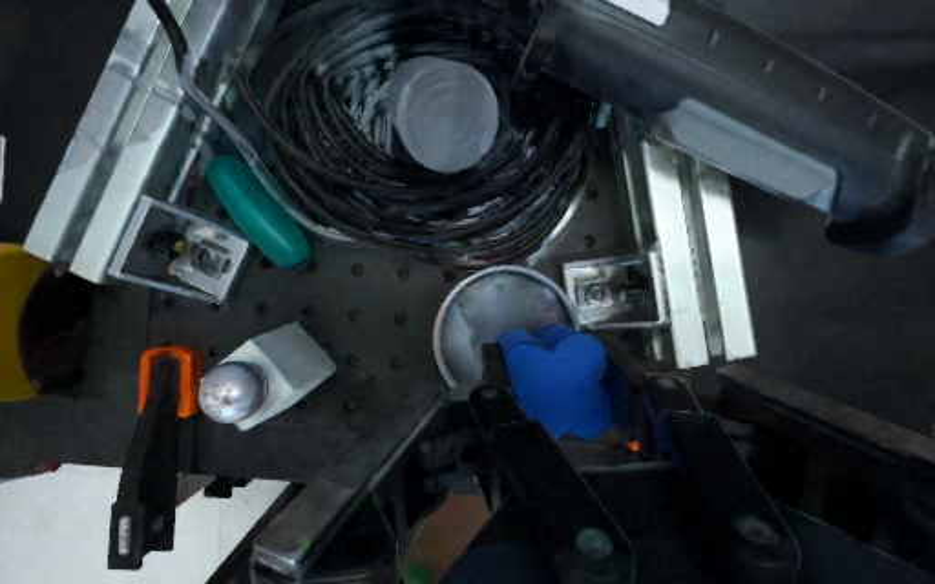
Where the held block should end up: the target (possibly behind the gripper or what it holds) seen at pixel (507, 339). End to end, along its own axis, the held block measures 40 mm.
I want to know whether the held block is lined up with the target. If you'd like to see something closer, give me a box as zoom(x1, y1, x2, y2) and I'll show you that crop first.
zoom(370, 180, 730, 540)
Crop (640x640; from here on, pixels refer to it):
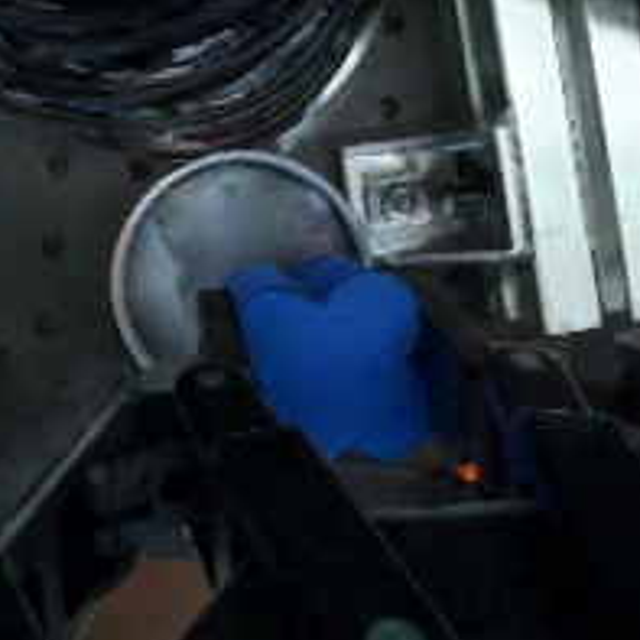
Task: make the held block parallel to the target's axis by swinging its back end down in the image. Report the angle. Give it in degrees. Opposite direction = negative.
+1
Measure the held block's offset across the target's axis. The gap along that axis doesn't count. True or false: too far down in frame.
True
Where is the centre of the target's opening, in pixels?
(242,281)
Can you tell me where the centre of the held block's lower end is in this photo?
(297,335)
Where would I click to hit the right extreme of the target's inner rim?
(359,281)
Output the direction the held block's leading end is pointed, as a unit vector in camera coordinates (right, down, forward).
[-0.02, -0.01, 1.00]
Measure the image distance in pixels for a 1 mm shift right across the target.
4.1
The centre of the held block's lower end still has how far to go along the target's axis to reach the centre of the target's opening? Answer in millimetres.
Unclear from nearly end-on: about 0 to 17 mm. A side view would help.
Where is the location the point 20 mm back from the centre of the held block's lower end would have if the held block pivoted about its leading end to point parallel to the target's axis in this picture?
(314,353)
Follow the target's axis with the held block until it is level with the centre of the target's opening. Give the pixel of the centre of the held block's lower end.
(294,331)
